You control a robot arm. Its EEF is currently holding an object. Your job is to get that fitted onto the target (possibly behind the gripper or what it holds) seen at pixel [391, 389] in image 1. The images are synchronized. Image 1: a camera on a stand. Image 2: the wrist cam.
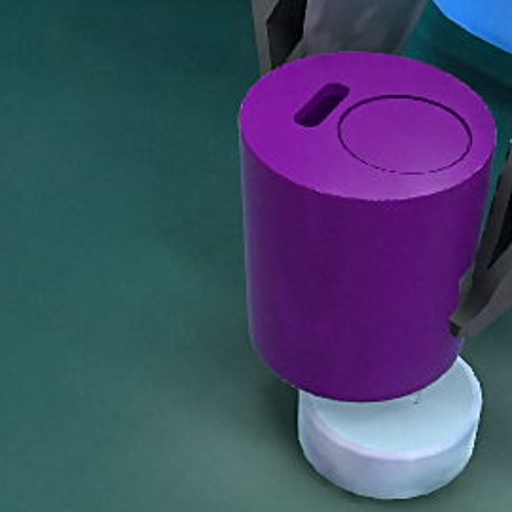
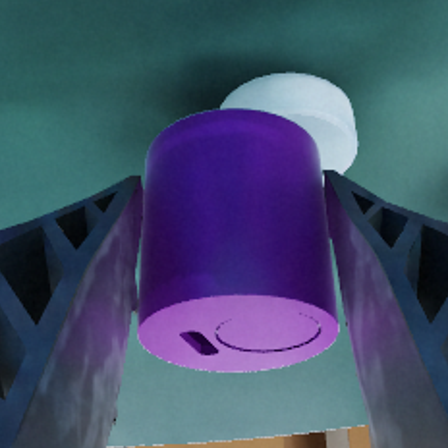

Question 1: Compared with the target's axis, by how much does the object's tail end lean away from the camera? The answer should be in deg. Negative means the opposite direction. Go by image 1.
-1.4
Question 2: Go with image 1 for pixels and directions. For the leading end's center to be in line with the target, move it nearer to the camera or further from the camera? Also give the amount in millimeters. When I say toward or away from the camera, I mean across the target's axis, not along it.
8 mm nearer
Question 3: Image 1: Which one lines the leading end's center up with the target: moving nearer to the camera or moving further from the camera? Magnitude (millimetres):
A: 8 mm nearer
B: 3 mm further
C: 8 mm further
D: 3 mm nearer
A
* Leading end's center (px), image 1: (357, 324)
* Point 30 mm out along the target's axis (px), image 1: (414, 189)
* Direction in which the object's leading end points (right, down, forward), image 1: [-0.10, 0.65, 0.75]
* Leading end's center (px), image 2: (233, 162)
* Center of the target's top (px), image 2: (288, 155)
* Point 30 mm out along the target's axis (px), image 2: (301, 321)
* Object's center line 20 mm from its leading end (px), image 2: (236, 274)
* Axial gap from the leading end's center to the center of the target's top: 3 mm
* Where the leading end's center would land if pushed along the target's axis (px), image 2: (232, 146)
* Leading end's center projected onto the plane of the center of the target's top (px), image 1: (356, 342)
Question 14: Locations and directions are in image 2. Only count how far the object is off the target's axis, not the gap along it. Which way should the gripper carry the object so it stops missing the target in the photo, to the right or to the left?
It should carry it to the right.
